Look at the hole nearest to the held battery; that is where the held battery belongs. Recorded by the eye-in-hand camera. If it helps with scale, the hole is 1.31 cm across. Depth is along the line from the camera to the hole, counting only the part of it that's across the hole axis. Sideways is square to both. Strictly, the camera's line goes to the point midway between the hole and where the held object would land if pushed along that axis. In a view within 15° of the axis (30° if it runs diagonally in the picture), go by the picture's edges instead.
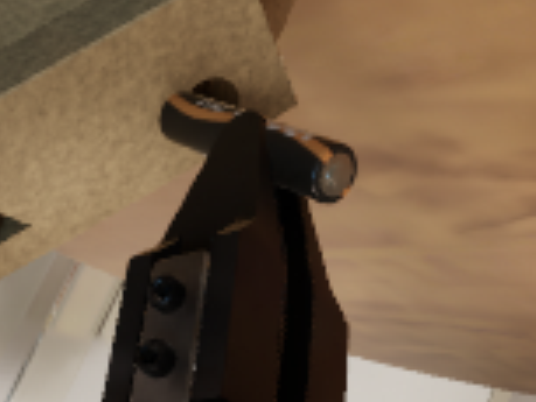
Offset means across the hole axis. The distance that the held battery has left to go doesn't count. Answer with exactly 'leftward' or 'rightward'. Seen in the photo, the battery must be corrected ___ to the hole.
rightward
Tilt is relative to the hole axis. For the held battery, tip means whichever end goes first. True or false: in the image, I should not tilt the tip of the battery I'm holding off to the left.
True
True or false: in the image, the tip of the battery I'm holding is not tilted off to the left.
False
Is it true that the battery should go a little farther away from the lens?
Yes
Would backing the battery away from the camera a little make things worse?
No
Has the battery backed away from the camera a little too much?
No
